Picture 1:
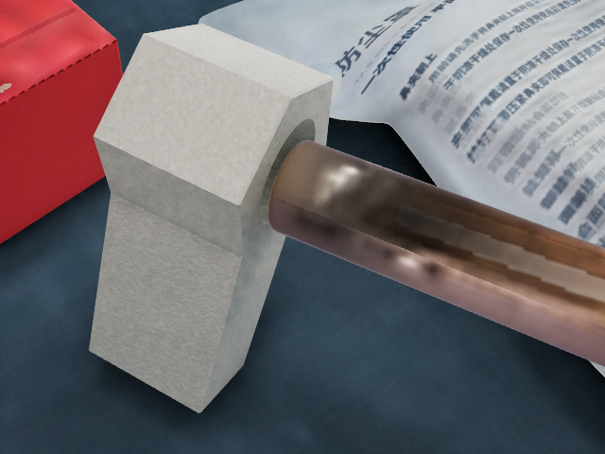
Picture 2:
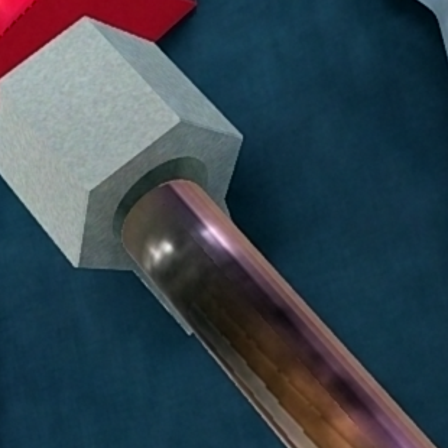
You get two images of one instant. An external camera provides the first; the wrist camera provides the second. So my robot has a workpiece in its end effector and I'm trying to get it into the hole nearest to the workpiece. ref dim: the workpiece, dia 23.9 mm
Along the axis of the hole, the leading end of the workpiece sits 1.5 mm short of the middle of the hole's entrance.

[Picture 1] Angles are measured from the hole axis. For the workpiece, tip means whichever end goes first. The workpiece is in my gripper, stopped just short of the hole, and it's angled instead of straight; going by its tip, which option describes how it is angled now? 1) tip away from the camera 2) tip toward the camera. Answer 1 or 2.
1

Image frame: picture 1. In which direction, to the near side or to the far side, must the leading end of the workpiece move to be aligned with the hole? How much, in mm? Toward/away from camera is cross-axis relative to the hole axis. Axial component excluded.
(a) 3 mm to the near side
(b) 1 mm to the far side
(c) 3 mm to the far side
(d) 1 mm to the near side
b

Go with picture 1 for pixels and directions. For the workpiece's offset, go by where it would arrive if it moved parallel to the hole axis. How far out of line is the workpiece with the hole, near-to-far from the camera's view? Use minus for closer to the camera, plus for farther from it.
-1 mm

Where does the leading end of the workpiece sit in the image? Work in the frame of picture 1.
[288, 184]

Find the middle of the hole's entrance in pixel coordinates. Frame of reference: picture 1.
[288, 172]

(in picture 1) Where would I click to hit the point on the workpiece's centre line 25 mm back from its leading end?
[381, 220]

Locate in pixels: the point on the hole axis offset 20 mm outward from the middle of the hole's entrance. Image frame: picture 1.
[360, 205]

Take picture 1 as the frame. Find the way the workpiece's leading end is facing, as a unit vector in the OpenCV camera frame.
[-0.89, -0.36, 0.28]

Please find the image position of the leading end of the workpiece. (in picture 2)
[160, 215]

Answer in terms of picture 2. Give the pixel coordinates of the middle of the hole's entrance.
[161, 202]

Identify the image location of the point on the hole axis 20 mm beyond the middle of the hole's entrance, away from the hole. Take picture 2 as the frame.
[209, 257]

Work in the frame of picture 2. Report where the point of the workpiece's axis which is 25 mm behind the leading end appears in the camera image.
[218, 282]

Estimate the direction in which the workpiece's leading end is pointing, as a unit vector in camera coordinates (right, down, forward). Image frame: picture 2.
[-0.60, -0.69, 0.40]

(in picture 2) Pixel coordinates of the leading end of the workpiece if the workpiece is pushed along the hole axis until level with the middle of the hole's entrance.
[156, 211]

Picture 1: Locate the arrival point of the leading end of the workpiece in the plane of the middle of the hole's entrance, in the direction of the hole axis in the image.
[282, 181]

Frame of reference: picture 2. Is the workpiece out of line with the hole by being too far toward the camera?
No

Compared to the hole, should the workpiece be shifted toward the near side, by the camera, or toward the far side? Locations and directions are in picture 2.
Toward the near side, 2 mm.
